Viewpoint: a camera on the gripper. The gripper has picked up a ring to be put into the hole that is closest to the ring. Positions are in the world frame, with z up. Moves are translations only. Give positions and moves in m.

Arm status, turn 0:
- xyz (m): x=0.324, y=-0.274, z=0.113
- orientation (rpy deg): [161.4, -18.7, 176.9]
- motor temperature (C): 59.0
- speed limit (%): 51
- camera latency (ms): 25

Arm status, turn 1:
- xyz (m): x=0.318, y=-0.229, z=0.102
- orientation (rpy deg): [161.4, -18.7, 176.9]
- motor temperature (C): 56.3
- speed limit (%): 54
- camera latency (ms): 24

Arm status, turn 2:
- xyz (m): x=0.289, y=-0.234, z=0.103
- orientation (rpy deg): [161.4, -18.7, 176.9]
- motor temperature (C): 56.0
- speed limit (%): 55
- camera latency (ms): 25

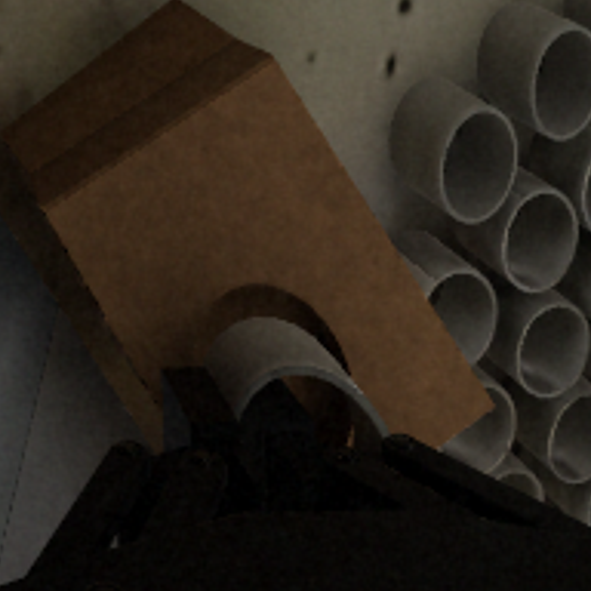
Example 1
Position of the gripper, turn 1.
x=0.318, y=-0.229, z=0.102
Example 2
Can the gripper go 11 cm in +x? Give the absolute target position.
x=0.399, y=-0.234, z=0.103
